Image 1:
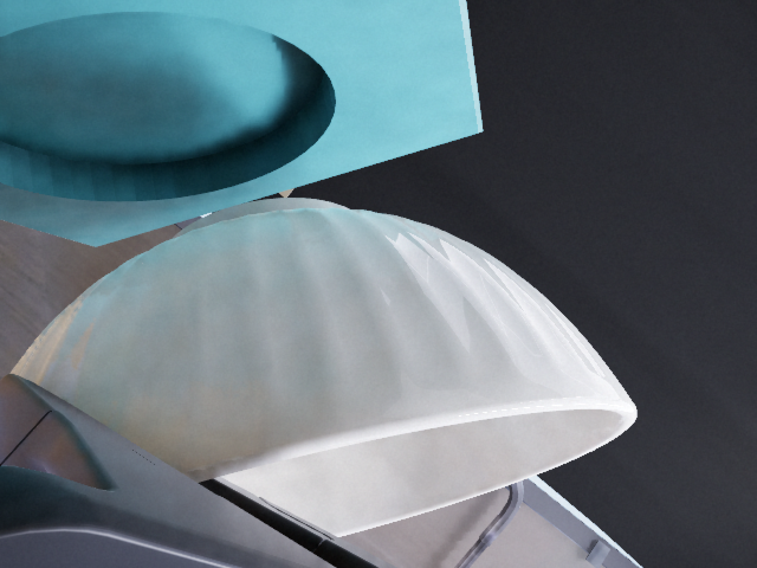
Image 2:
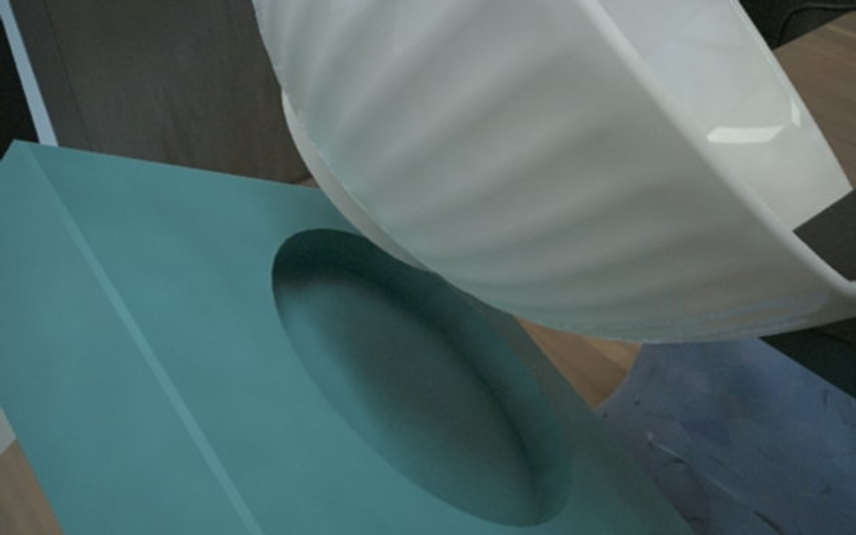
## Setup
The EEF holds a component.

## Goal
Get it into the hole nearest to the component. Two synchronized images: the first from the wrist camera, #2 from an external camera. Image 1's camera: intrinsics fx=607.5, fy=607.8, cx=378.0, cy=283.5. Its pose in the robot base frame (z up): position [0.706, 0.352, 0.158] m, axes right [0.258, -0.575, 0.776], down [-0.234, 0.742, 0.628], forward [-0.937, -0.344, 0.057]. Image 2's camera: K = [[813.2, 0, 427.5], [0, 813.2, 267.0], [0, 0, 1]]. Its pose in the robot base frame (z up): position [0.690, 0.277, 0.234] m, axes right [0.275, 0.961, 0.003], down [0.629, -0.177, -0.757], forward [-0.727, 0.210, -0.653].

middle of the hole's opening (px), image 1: (155, 131)
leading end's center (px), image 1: (269, 261)
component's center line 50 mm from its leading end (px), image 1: (305, 448)
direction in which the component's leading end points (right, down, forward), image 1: [-0.24, -0.87, 0.42]
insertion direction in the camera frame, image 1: [-0.22, -0.96, 0.18]
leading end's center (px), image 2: (390, 156)
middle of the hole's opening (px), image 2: (431, 361)
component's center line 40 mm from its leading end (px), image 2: (537, 34)
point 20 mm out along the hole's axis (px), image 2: (493, 297)
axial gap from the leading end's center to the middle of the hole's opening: 24.9 mm
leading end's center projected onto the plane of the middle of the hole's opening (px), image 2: (321, 240)
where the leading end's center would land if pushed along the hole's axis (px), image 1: (252, 173)

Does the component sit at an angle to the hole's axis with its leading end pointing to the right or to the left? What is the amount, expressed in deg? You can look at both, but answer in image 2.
left, 11°

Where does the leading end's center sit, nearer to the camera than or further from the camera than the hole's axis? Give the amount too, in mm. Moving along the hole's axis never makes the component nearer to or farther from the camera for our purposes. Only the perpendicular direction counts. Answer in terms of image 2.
further, 8.5 mm

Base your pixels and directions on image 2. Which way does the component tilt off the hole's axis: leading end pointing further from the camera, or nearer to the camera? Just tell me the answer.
further

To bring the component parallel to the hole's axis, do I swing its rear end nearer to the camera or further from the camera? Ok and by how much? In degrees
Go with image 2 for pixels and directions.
further, 11°
